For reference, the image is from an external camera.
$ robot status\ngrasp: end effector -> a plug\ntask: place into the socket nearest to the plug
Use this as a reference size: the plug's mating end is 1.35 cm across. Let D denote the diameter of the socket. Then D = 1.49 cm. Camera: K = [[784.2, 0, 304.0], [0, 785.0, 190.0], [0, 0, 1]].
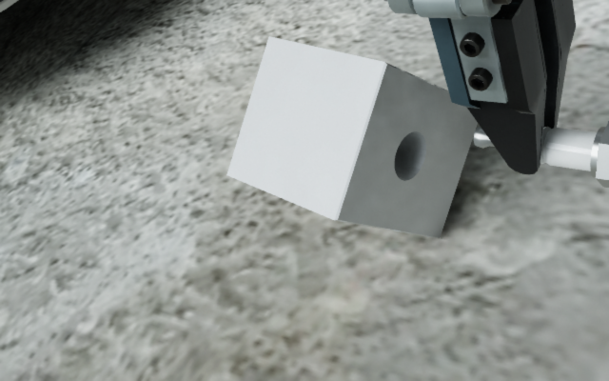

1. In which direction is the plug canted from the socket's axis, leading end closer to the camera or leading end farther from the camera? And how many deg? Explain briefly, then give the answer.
Leading end at (477, 136)
30 mm back along its center line: (583, 150)
If it were straight, that would be at (574, 162)
The difference has a component of 6.5 px farther from the camera
At about 1.61 px/mm, that's 6.5 / 1.61 = 4.0 mm
Its tail end leans asin(4.0 / 30) = 8° that way, so its leading end points closer to the camera
Answer: 8° closer
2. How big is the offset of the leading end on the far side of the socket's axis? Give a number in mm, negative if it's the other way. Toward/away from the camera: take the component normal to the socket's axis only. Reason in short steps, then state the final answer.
Leading end at (477, 136), socket at (410, 156)
Gap along the axis ≈ 15.8 mm
Pushed straight in, it lands at (433, 124)
Its miss has a component of 12.3 px farther from the camera
Scale that way ≈ 1.92 px/mm
Offset = 12.3 / 1.92 = 6.4 mm
Answer: +6.4
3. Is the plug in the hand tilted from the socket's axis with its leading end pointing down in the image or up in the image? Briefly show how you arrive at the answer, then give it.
Leading end at (477, 136)
30 mm back along its center line: (583, 150)
If it were straight, that would be at (574, 162)
The difference has a component of 15.0 px up in the image
At about 3.83 px/mm, that's 15.0 / 3.83 = 3.9 mm
Its tail end leans asin(3.9 / 30) = 7° that way, so its leading end points down in the image
Answer: down
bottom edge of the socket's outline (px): (403, 180)
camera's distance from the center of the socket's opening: 23.5 cm
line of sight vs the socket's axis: 55°
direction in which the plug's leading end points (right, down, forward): [-0.81, -0.16, 0.56]
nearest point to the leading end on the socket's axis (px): (454, 170)
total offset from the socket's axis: 12.8 mm
